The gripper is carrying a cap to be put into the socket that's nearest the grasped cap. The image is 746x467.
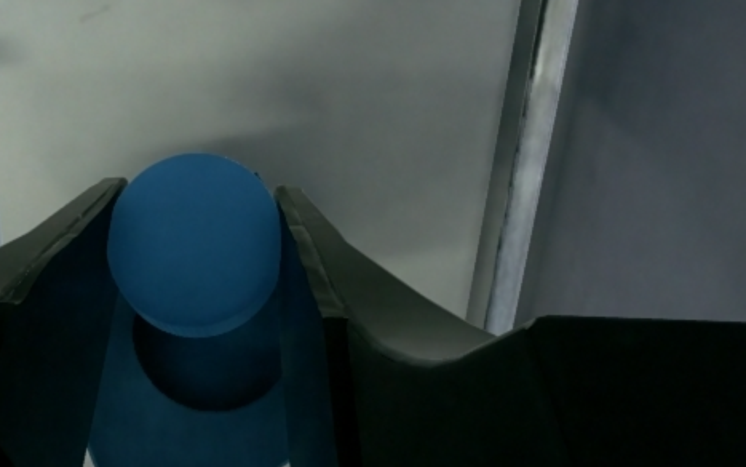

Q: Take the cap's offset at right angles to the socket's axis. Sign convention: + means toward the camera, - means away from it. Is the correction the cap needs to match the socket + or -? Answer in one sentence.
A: The correction is +.

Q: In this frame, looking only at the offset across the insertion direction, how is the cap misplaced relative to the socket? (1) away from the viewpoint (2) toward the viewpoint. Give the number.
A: 1

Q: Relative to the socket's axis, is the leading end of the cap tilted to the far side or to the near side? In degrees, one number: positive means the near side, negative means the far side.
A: -9

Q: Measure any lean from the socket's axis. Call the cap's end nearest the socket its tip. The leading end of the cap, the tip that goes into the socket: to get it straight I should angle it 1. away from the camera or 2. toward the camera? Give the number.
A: 2

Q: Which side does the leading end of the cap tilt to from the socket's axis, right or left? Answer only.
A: Right

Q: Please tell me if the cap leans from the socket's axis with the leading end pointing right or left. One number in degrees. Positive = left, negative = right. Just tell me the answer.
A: -7

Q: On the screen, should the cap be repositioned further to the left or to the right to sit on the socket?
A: It should be repositioned further to the right.

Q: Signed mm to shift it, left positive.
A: -6.4 mm
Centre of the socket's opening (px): [215, 322]
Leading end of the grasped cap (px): [199, 250]
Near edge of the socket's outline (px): [197, 410]
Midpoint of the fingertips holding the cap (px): [200, 171]
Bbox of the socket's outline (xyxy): [132, 244, 296, 411]
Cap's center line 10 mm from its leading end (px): [194, 236]
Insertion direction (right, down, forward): [-0.12, 0.55, 0.83]
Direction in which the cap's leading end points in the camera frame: [0.02, 0.44, 0.90]
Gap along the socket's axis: 26.6 mm
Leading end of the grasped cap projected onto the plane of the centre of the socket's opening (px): [192, 292]
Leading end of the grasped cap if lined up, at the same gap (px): [226, 283]
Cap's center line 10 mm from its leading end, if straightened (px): [202, 230]
